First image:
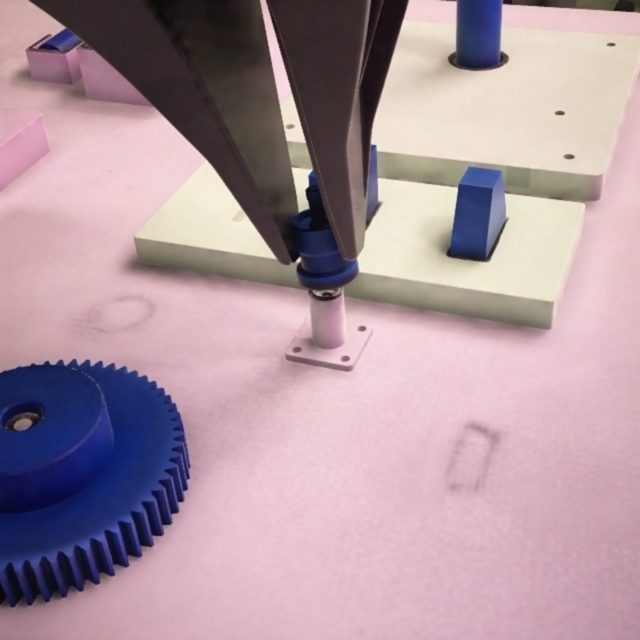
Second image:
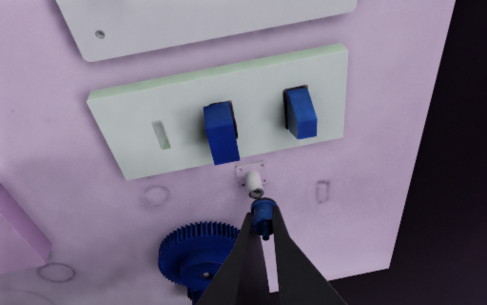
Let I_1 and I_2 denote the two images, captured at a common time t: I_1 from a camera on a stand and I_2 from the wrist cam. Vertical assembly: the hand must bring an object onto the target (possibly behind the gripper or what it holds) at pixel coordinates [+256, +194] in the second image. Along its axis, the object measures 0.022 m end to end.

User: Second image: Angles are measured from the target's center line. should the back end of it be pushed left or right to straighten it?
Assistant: right

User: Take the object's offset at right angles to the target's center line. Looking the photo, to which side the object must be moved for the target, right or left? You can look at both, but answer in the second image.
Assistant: Left

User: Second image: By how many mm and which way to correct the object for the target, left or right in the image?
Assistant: 2.3 mm left

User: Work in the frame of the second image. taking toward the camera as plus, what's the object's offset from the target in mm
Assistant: -3.9 mm

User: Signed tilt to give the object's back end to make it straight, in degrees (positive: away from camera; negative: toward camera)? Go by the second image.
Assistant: +5°

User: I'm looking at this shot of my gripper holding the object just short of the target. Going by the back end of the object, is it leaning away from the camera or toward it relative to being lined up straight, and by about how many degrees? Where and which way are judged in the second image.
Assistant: Toward the camera, 5°

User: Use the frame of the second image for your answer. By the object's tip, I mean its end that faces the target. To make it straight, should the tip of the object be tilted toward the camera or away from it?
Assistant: The tip should be tilted 5° toward the camera.
